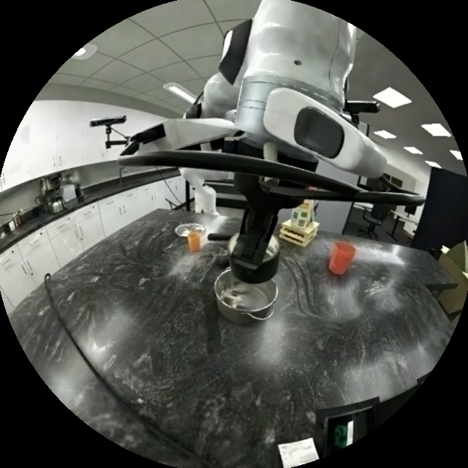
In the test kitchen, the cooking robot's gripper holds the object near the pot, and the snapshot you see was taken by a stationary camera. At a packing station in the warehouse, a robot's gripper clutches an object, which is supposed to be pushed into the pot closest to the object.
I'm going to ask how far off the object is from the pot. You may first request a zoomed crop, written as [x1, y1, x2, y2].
[200, 230, 310, 340]
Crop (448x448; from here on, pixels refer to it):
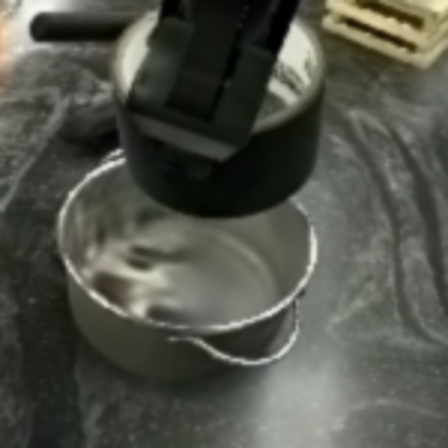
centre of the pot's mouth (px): (189,228)
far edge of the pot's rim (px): (201,155)
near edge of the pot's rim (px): (171,323)
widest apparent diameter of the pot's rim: 249 px
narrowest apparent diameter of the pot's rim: 169 px
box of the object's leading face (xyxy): [122, 74, 319, 219]
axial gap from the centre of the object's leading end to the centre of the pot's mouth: 45.5 mm
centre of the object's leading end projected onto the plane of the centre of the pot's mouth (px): (208,215)

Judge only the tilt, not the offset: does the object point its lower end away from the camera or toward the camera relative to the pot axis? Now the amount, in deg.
away, 12 degrees

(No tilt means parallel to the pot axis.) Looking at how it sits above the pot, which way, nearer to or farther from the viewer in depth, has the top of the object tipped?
Toward the viewer

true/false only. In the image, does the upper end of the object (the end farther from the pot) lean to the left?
true

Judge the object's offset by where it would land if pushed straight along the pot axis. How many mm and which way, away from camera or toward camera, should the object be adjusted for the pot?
11.4 mm toward the camera.

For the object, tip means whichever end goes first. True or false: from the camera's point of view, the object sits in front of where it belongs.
False
